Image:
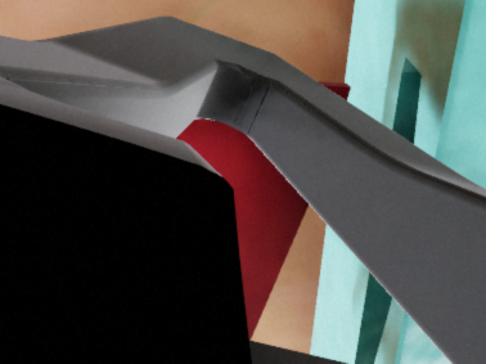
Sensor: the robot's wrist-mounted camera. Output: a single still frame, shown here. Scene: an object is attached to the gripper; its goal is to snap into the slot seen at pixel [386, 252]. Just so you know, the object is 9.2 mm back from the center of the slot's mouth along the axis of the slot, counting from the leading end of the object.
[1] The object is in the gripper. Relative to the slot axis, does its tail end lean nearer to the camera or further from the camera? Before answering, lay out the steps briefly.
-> If it were straight, the object would be seen about 77° from end-on
It's seen about 65° from end-on
Its tail end leans 77 - 65 = 12° nearer to the camera, so its leading end points further from the camera
Answer: Nearer

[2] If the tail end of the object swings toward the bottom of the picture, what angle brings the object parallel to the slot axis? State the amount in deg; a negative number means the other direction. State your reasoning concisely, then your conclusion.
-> Leading end at [296, 235]
10 mm back along its center line: [220, 224]
If it were straight, that would be at [215, 240]
The difference has a component of 14.8 px toward the top of the picture
At about 8.47 px/mm, that's 14.8 / 8.47 = 1.7 mm
Its tail end leans asin(1.7 / 10) = 10° that way, so its leading end points toward the bottom of the picture
Answer: 10

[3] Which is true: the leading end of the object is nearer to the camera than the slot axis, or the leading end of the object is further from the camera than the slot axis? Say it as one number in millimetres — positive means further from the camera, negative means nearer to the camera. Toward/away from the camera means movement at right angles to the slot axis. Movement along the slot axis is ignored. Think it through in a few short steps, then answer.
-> Leading end at [296, 235], slot at [386, 252]
Gap along the axis ≈ 9.2 mm
Pushed straight in, it lands at [367, 231]
Its miss has a component of 17.0 px further from the camera
Scale that way ≈ 2.59 px/mm
Offset = 17.0 / 2.59 = 6.6 mm
Answer: 6.6

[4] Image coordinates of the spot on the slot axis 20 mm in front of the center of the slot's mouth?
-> [216, 263]

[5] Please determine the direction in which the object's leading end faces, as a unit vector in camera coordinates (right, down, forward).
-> [0.89, 0.19, 0.41]
